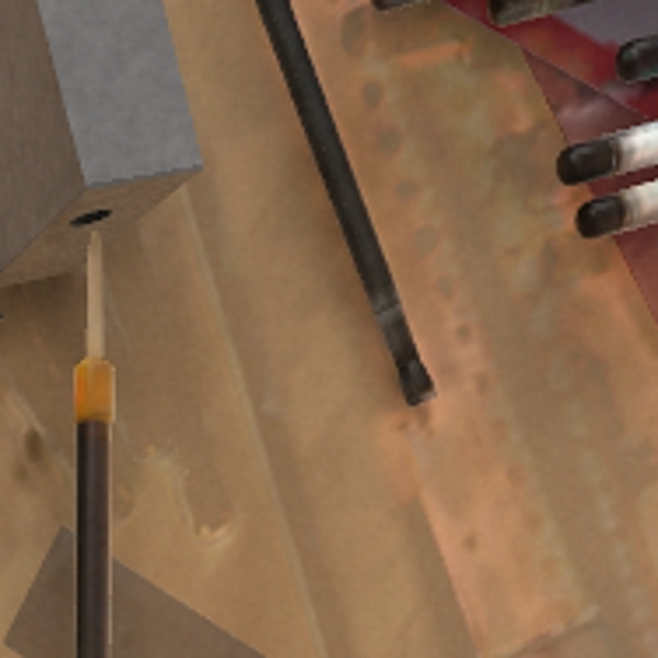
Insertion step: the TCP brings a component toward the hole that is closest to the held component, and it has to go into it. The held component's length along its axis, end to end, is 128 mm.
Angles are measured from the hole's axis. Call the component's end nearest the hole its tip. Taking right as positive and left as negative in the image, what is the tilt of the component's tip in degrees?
16°
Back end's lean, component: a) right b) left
b
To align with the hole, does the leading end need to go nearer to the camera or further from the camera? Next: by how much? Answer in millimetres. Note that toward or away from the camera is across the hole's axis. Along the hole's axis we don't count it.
Unclear from this view: somewhere between 5.0 mm nearer and 5.0 mm further. I'd look again from closer, or from another side.
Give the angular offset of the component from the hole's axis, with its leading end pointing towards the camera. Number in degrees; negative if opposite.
-6
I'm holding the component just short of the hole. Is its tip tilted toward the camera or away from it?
Away from the camera.
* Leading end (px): (95, 231)
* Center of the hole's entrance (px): (90, 218)
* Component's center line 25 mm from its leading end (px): (93, 391)
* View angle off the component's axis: 73°
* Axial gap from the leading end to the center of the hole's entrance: 2.2 mm
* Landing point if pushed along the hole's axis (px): (91, 217)
